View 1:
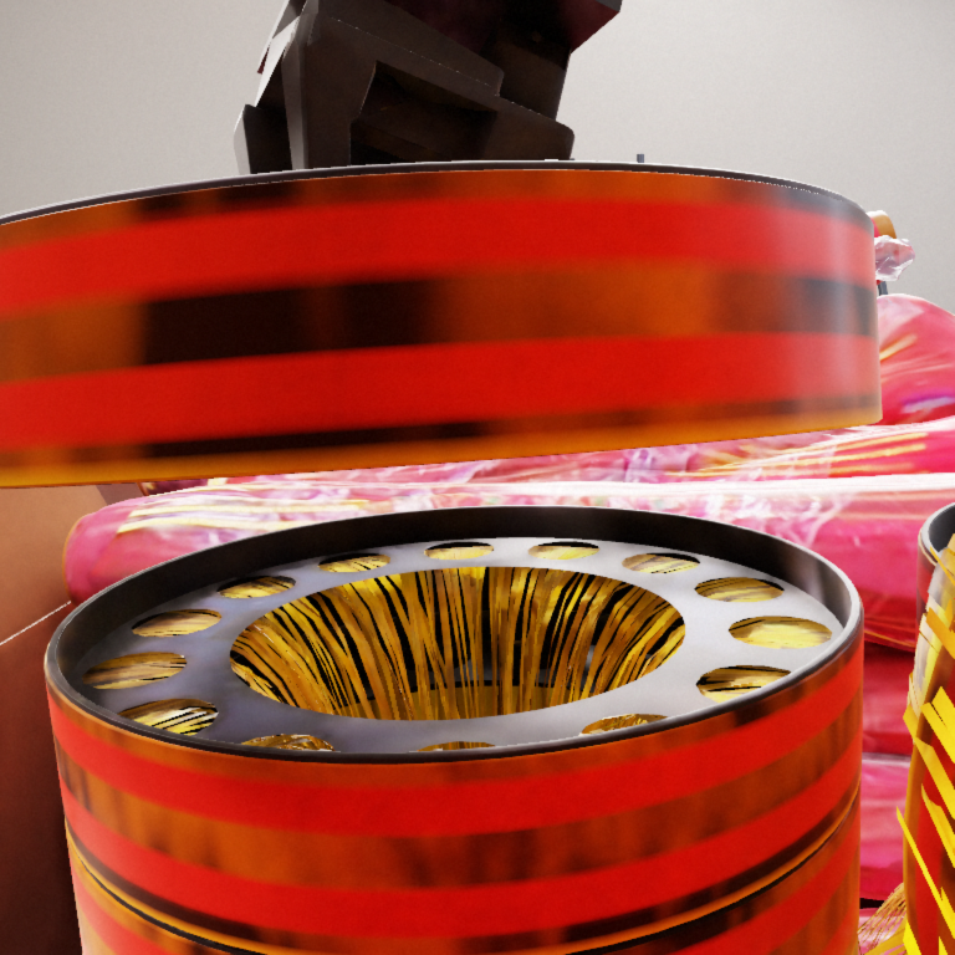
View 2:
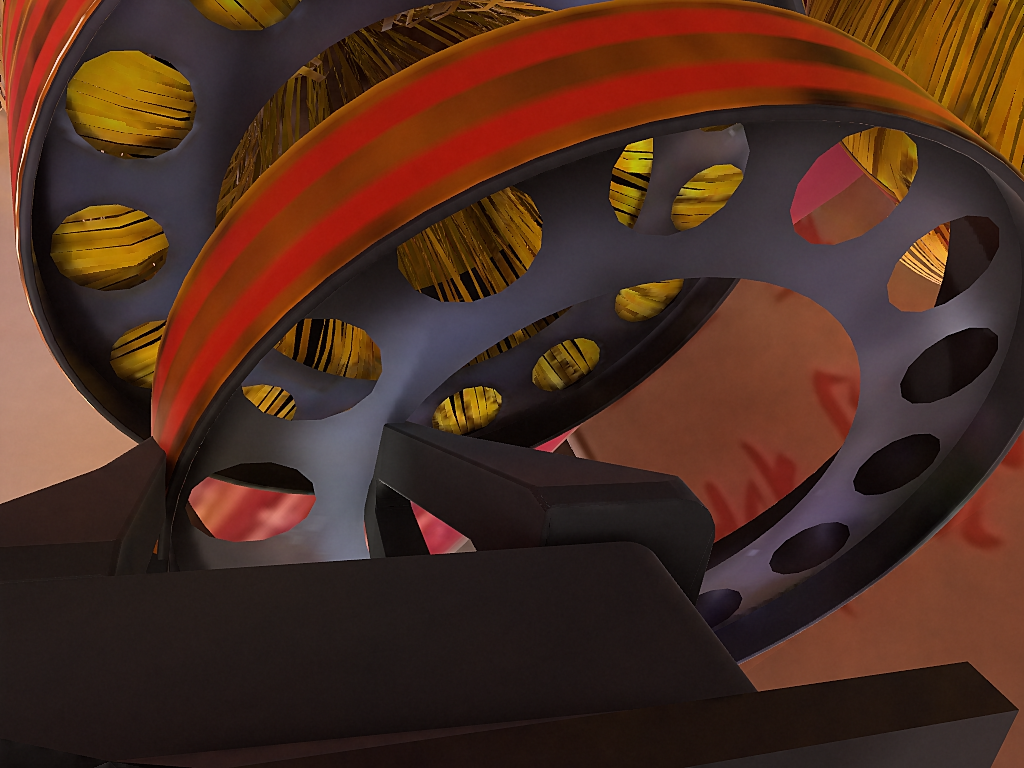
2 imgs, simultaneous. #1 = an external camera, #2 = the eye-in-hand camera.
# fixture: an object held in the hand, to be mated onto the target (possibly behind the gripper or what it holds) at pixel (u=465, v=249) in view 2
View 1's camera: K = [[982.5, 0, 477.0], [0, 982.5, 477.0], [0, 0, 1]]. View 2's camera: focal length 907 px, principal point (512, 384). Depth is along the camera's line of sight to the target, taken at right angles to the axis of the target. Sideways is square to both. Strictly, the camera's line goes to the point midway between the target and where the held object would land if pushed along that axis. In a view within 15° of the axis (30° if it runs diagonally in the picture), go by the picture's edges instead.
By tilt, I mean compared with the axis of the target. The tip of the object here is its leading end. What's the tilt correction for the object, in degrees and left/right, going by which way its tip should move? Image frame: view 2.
4° left

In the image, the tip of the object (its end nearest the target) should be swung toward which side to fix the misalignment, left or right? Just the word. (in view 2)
left

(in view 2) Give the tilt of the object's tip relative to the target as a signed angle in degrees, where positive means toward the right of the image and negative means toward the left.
+4°

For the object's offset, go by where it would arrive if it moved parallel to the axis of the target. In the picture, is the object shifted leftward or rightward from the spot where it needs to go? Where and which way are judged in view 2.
It's shifted rightward.

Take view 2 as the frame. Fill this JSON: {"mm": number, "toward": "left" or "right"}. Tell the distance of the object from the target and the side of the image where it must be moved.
{"mm": 6.1, "toward": "left"}

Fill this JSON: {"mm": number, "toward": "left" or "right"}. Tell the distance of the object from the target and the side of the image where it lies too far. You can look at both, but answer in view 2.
{"mm": 6.1, "toward": "right"}

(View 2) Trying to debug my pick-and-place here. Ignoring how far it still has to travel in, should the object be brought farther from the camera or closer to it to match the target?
Closer

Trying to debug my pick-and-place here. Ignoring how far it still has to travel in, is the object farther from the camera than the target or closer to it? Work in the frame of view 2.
Farther

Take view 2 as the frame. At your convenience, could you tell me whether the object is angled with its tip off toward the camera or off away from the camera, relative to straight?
Away

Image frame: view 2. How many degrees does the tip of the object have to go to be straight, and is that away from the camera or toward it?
6°, toward the camera

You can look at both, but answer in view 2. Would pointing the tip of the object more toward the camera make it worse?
No
